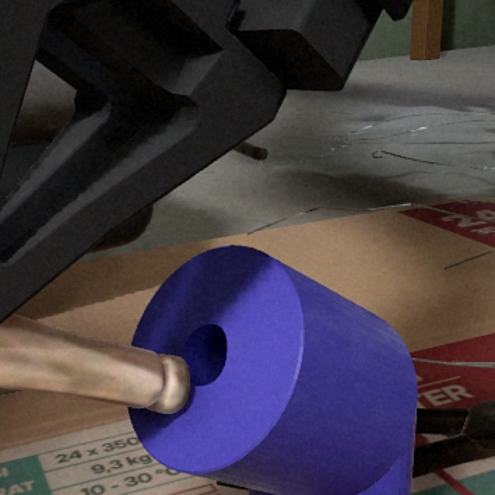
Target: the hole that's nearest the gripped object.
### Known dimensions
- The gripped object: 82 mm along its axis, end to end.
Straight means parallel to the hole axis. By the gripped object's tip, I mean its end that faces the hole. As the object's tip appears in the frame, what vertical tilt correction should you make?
Tip tilted down
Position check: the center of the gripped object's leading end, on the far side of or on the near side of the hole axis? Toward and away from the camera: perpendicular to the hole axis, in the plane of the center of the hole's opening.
Far side
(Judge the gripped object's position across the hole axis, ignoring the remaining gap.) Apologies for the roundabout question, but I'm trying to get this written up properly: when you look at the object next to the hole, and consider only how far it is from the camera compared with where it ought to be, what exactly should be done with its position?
Move it closer to the camera
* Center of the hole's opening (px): x=204, y=354
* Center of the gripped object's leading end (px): x=172, y=385
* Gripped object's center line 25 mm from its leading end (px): x=97, y=369
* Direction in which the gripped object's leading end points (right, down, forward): [0.72, 0.21, 0.66]
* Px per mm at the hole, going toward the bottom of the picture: 3.9
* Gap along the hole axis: 2 mm
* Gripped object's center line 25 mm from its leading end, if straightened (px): x=99, y=361
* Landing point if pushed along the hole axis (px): x=178, y=387
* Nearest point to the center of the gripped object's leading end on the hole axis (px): x=198, y=352
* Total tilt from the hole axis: 4.8 degrees
